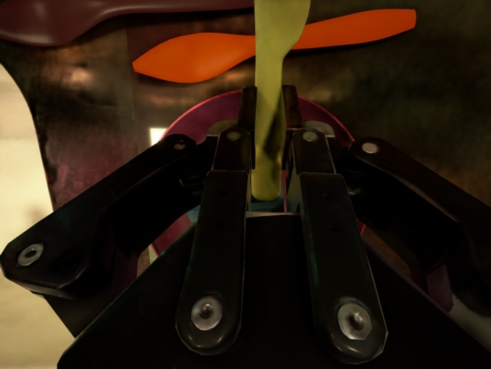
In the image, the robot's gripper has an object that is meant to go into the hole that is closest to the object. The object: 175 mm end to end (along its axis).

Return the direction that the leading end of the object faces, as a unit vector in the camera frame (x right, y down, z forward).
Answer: [0.05, 0.70, 0.72]

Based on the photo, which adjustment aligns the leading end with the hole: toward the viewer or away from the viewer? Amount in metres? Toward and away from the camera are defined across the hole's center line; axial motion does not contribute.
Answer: away, 0.0036 m

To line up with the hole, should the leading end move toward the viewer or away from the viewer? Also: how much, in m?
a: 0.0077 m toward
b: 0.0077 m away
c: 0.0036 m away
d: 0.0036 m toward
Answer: c

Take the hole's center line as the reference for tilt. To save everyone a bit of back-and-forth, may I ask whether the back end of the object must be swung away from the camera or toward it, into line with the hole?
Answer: Toward

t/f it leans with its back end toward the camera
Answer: false

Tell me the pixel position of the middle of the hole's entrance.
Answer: [256, 197]

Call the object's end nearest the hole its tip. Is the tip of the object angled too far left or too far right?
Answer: Too far left

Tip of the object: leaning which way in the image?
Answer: Left

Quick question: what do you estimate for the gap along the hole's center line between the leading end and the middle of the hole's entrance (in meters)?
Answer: 0.0007 m

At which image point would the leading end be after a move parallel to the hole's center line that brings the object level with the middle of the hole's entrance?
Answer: [266, 200]

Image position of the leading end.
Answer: [266, 199]
